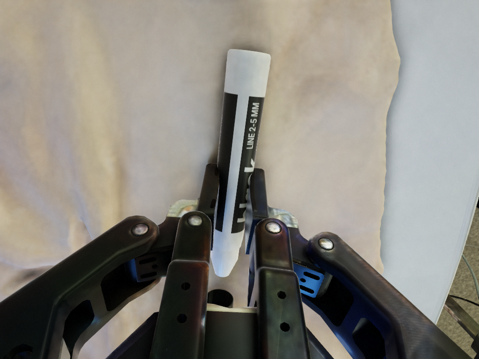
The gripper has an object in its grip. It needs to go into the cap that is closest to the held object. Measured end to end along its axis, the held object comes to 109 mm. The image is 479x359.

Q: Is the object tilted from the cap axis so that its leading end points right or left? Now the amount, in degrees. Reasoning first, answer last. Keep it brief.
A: Leading end at [222, 272]
50 mm back along its center line: [233, 185]
If it were straight, that would be at [232, 184]
The difference has a component of 0.8 px right
At about 2.09 px/mm, that's 0.8 / 2.09 = 0.4 mm
Its back end leans asin(0.4 / 50) = 0° that way
Final answer: 0°
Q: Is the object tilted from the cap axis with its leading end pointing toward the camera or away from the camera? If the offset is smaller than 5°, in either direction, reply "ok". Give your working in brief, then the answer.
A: Leading end at [222, 272]
50 mm back along its center line: [233, 185]
If it were straight, that would be at [232, 184]
The difference has a component of 0.4 px toward the camera
At about 0.71 px/mm, that's 0.4 / 0.71 = 0.6 mm
Its back end leans asin(0.6 / 50) = 1° that way, so its leading end points away from the camera
Final answer: ok
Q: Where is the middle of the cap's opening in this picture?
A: [219, 298]
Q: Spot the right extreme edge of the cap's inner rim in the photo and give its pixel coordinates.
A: [232, 299]
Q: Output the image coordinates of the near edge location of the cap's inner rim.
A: [218, 308]
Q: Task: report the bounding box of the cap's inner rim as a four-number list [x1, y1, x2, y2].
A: [205, 289, 232, 308]
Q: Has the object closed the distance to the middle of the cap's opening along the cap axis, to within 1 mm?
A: no
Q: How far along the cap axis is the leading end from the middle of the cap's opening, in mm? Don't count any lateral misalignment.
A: 15.9 mm
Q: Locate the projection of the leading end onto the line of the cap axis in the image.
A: [222, 274]
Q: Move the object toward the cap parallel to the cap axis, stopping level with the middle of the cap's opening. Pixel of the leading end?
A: [219, 296]
